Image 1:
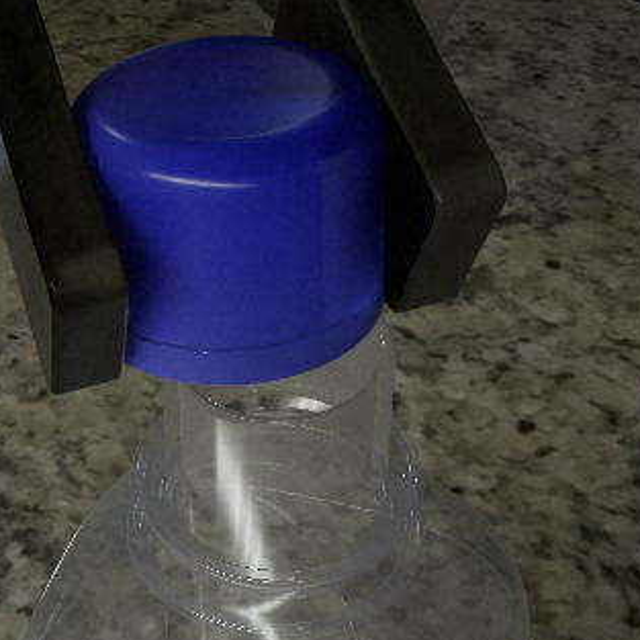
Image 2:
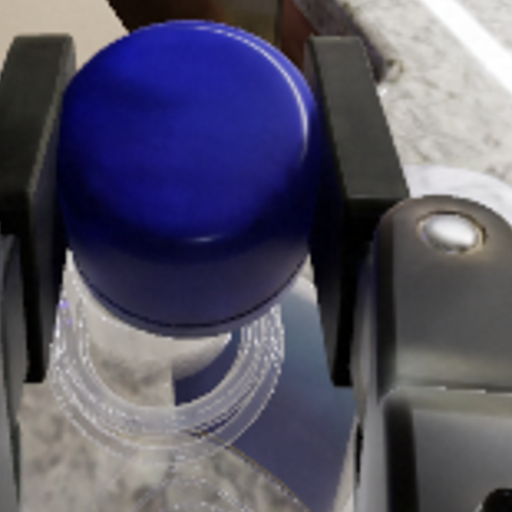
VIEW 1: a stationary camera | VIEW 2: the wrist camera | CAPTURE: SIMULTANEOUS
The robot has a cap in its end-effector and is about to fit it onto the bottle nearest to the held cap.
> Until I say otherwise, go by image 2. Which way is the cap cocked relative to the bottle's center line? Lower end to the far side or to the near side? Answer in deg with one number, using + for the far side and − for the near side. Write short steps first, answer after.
If it were straight, the cap would be seen about 31° from end-on
It's seen about 26° from end-on
Its rear end leans 31 - 26 = 5° to the near side, so its lower end points to the far side
=> +5
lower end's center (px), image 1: (233, 296)
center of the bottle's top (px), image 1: (277, 347)
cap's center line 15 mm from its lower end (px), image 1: (226, 167)
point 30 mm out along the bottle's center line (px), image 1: (280, 104)
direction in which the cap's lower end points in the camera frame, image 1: [0.06, 0.82, 0.56]
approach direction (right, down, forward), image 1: [0.02, 0.78, 0.63]
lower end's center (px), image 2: (190, 217)
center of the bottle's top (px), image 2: (156, 249)
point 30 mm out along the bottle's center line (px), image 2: (142, 109)
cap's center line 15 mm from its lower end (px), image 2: (188, 158)
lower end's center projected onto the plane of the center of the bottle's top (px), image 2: (192, 250)
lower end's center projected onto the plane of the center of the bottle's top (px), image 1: (234, 356)

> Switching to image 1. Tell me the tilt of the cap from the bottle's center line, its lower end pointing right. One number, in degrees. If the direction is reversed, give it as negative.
+2

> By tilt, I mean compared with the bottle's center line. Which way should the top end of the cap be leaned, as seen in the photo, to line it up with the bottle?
Right
